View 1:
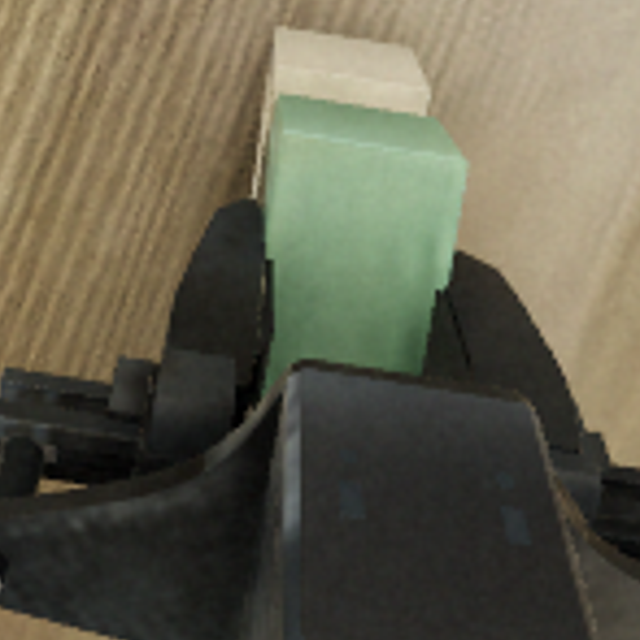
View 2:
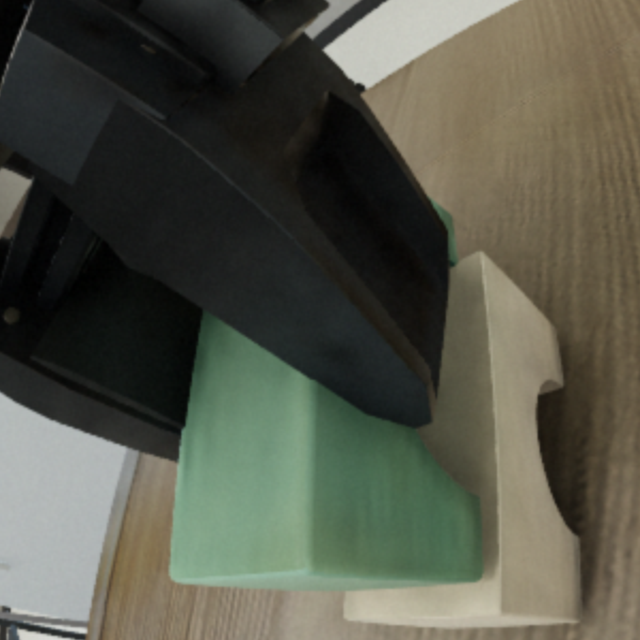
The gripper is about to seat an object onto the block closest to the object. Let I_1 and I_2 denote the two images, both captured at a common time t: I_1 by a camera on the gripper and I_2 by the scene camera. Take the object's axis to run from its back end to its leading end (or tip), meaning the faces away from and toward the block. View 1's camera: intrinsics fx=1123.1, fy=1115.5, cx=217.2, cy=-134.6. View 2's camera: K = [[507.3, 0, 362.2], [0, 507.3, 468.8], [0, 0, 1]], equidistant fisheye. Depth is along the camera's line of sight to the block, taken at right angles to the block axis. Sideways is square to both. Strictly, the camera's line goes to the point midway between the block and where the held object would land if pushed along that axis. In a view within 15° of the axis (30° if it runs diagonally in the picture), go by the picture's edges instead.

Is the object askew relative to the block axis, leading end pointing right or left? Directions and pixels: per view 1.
Left
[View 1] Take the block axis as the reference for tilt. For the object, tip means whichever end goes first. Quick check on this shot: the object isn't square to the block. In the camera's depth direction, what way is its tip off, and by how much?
Away from the camera, 5°
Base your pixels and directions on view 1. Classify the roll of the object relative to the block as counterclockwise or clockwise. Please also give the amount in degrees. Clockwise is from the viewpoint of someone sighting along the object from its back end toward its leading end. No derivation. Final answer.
0°
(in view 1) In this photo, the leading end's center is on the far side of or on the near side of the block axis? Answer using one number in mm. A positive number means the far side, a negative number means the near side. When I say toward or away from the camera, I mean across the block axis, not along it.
4
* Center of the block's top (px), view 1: (327, 231)
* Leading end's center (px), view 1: (331, 261)
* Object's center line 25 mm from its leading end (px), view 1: (343, 320)
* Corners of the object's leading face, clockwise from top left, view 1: (277, 90), (439, 116), (385, 431), (226, 404)
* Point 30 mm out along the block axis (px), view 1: (335, 312)
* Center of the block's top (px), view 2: (416, 424)
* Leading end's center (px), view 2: (395, 396)
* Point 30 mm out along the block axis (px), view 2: (263, 344)
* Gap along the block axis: 4 mm
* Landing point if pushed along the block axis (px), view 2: (410, 404)
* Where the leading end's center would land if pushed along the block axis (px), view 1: (330, 252)
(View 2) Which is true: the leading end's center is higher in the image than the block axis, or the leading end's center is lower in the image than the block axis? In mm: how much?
Higher, 2 mm
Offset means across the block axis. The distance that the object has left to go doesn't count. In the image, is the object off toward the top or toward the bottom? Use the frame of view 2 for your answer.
Top
